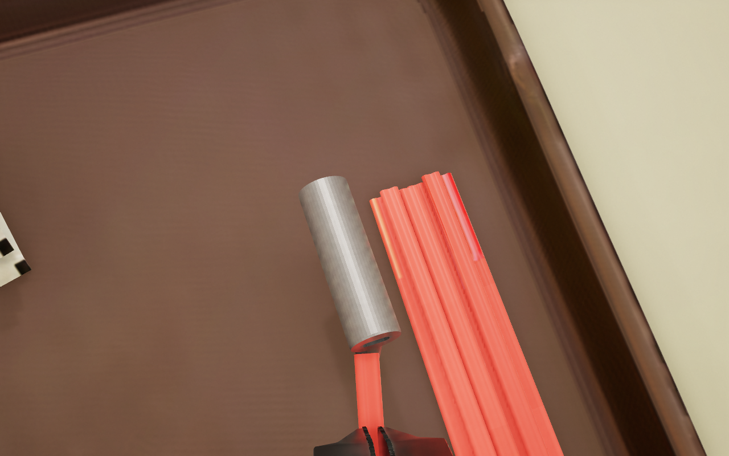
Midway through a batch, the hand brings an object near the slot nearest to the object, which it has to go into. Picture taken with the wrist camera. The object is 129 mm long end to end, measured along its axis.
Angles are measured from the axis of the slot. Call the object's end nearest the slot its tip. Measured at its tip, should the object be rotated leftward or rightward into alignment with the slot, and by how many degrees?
Leftward, 15°

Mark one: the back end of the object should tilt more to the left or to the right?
right

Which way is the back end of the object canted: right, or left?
It's canted left.

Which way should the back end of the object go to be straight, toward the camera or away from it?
Toward the camera, by 7°.

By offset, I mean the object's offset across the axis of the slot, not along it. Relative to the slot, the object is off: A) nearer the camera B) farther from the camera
B

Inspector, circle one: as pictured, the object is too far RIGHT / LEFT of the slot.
Left

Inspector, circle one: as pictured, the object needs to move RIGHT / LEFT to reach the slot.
Right

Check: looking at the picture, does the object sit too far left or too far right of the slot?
Too far left
